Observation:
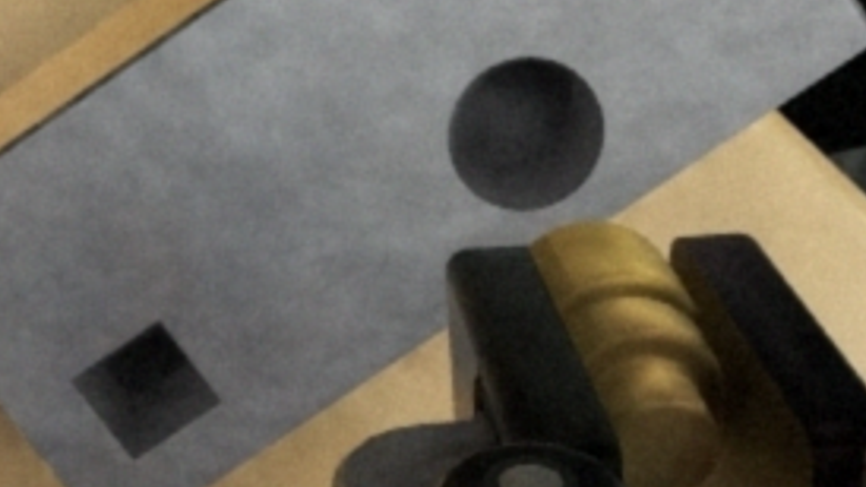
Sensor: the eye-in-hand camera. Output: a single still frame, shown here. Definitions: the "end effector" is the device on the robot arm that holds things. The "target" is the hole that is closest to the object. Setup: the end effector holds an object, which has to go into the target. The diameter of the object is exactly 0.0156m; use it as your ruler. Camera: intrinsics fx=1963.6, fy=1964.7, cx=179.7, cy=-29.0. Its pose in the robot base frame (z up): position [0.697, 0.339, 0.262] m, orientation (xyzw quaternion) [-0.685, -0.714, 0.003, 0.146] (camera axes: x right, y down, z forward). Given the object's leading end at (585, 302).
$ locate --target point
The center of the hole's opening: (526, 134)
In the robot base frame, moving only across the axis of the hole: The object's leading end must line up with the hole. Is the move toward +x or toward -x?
-x
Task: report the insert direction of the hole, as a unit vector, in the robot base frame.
[-0.43, 0.14, -0.89]
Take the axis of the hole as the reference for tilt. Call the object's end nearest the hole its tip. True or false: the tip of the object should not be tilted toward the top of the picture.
True
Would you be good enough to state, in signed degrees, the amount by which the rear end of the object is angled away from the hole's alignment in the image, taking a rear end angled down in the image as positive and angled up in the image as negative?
+4°
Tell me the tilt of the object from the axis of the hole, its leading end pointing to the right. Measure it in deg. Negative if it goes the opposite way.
0
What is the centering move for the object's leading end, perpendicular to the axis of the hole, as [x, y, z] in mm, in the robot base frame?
[-3.8, 1.4, 2.0]
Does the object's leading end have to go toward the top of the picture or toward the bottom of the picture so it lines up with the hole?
Up
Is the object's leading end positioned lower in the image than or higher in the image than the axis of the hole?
Lower
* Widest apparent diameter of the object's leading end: 181 px
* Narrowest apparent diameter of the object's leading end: 162 px
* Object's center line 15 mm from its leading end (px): (631, 389)
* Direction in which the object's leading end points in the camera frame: [-0.04, -0.29, 0.96]
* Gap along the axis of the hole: 0.034 m
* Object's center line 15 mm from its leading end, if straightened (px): (631, 378)
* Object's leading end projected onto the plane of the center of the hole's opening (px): (506, 173)
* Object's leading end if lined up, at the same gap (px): (609, 257)
